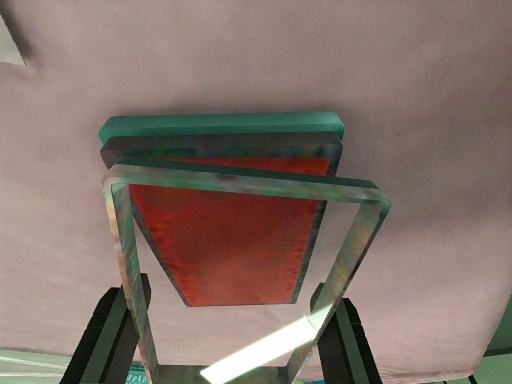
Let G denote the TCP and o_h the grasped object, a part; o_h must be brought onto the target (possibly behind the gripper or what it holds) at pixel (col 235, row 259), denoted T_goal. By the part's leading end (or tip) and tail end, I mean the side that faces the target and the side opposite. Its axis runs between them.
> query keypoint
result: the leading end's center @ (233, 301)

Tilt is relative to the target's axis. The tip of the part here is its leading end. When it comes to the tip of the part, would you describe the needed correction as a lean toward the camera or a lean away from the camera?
Toward
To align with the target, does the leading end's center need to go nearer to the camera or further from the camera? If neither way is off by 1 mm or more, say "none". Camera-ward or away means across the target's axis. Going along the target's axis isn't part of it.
nearer
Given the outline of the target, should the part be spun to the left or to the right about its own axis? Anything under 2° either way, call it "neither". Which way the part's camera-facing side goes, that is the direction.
left
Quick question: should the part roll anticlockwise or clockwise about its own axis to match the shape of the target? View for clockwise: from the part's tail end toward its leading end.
anticlockwise
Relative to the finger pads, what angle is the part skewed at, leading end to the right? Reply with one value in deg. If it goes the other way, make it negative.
0
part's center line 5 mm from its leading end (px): (233, 313)
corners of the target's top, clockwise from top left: (93, 149), (351, 146), (295, 305), (183, 309)
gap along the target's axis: 17 mm
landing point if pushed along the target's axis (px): (234, 265)
